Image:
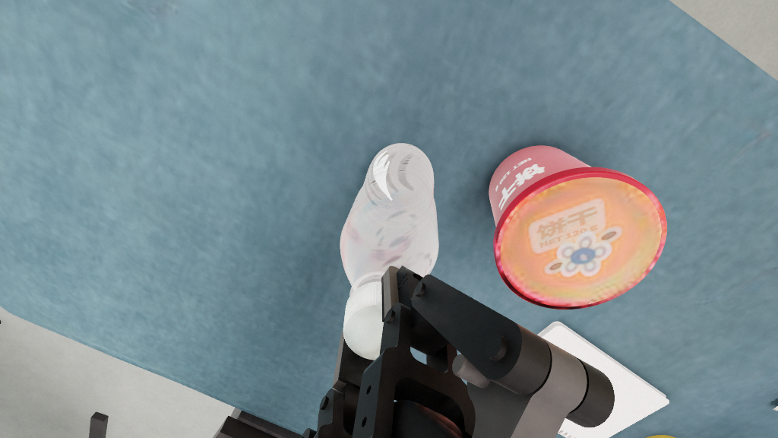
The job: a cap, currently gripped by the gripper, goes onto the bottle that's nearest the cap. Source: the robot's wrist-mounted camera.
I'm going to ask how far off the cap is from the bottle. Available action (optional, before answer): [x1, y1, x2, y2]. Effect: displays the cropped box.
[310, 230, 440, 360]
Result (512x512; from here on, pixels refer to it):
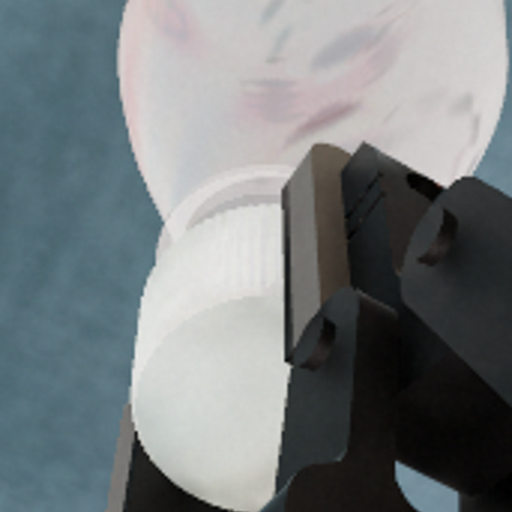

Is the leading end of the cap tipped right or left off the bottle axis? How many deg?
6° left

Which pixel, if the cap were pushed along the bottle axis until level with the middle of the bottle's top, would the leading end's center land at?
[279, 271]

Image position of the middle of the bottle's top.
[276, 274]

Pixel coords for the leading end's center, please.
[272, 315]

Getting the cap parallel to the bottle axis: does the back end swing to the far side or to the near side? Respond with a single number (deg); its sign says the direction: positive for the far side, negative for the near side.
+6

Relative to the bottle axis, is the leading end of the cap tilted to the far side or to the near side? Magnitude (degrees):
6° to the far side

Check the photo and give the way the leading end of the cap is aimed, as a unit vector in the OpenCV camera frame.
[-0.03, -0.37, 0.93]

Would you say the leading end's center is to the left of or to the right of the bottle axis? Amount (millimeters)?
0.3 mm right

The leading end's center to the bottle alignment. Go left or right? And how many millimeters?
0.3 mm left

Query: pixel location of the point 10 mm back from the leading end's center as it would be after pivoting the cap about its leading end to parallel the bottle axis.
[262, 372]
